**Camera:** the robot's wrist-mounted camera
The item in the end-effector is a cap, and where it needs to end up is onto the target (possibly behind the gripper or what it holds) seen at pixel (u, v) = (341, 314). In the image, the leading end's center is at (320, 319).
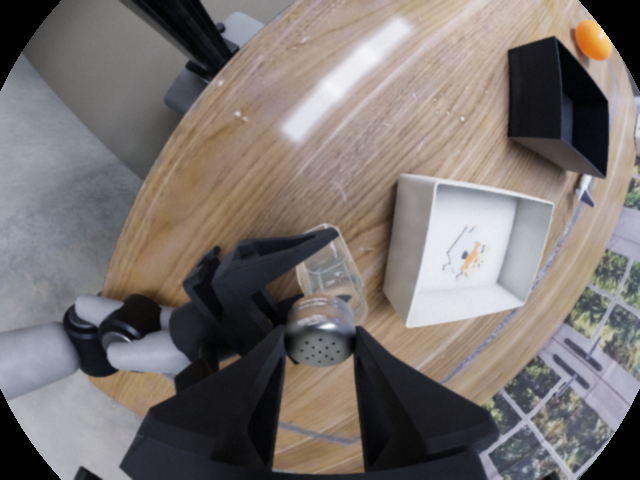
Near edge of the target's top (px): (336, 291)
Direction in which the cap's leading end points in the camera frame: [0.01, -0.43, 0.90]
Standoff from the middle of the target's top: 5.6 mm
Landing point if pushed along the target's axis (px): (319, 313)
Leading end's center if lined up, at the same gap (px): (343, 320)
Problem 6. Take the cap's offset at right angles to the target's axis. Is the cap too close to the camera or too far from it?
Too close
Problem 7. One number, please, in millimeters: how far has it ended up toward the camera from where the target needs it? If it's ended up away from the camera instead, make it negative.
+4.2 mm
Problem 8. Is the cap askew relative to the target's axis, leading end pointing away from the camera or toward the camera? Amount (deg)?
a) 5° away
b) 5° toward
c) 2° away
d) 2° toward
b
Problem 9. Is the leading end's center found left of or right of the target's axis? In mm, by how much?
Left, 10.9 mm
